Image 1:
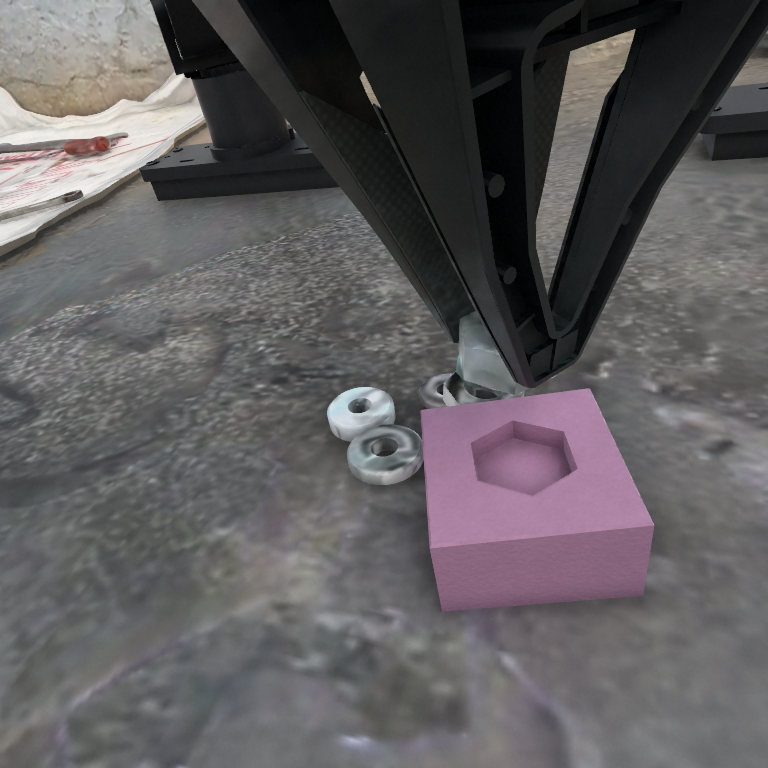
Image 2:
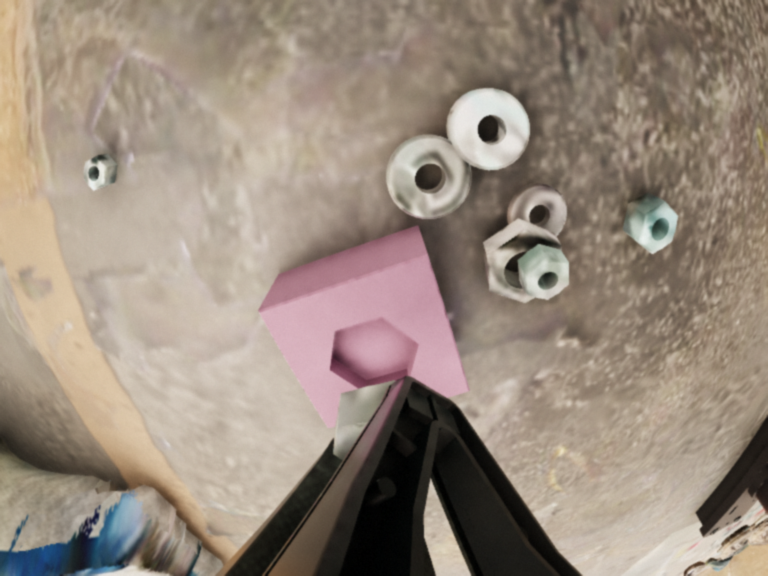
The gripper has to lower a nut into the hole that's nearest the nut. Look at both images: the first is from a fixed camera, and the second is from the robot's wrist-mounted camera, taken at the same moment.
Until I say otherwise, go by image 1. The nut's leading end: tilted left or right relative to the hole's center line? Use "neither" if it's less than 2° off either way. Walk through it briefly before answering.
Leading end at [505, 365]
10 mm back along its center line: [509, 325]
If it were straight, that would be at [503, 324]
The difference has a component of 5.8 px right
At about 5.06 px/mm, that's 5.8 / 5.06 = 1.1 mm
Its tail end leans asin(1.1 / 10) = 6° that way, so its leading end points left
Answer: left
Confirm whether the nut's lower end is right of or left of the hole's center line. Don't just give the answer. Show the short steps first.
Leading end at [505, 365], hole at [521, 455]
Gap along the axis ≈ 23.7 mm
Pushed straight in, it lands at [510, 446]
Its miss has a component of 10.9 px left
Scale that way ≈ 4.37 px/mm
Offset = 10.9 / 4.37 = 2.5 mm
Answer: left
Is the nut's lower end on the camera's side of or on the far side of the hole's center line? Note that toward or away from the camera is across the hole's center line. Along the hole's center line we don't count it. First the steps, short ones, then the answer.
Image 1: leading end at [505, 365], hole at [521, 455]
Image 2: leading end at [383, 412], hole at [373, 357]
Let g be the gap along the axis, d the offset away from image 1's camera, and s the offset to the right in image 1
s ≈ -2.5 mm
In image 1 it looks 19.1 mm out along the axis: 0.72 g + 0.7 d + 0.01 s = 19.1
In image 2 it looks 2.4 mm across the axis (right is positive): 0.97 d + 0.23 s = 2.4
Solving: g = 23.6 mm, d = 3.1 mm
Answer: far side
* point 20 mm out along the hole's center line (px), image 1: [518, 386]
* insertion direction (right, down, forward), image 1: [0.17, 0.80, 0.58]
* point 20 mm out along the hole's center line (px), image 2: [372, 410]
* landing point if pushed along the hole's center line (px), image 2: [382, 348]
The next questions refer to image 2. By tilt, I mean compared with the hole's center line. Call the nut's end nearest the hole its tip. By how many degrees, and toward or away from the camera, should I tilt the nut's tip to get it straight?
7 degrees, away from the camera.
